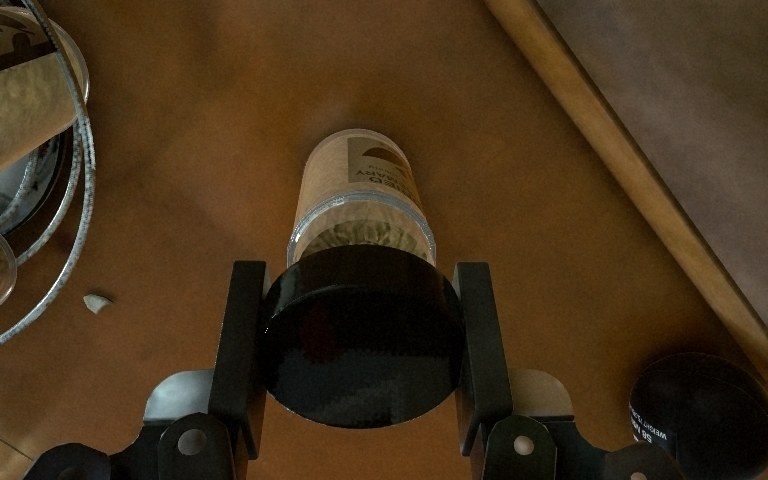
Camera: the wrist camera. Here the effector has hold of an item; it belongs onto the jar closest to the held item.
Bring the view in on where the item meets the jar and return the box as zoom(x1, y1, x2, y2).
zoom(130, 10, 600, 480)
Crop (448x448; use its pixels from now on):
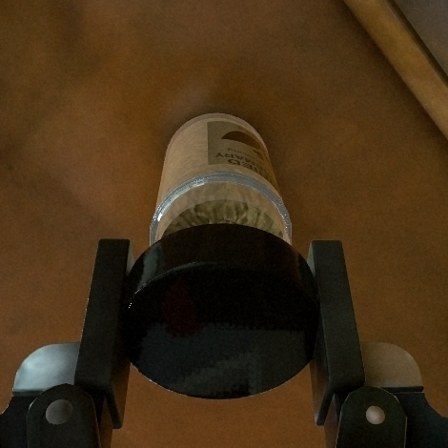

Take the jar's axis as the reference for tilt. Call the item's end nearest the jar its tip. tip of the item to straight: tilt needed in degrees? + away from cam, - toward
+13°

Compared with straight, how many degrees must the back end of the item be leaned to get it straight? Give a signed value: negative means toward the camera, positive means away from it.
-13°

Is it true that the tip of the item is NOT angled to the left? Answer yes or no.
yes

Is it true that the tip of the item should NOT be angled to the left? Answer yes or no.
no

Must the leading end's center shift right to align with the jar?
Yes

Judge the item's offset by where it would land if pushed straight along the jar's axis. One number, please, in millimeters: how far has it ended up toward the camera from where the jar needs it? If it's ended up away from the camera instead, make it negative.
+7.2 mm
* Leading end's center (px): [221, 297]
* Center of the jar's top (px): [222, 260]
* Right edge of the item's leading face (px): [315, 293]
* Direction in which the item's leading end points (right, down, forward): [-0.03, -0.60, 0.80]
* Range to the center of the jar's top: 17.3 cm
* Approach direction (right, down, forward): [-0.06, -0.41, 0.91]
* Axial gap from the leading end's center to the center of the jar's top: 32.3 mm
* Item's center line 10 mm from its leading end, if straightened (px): [222, 321]
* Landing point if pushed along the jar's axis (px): [217, 237]
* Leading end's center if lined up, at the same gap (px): [226, 323]
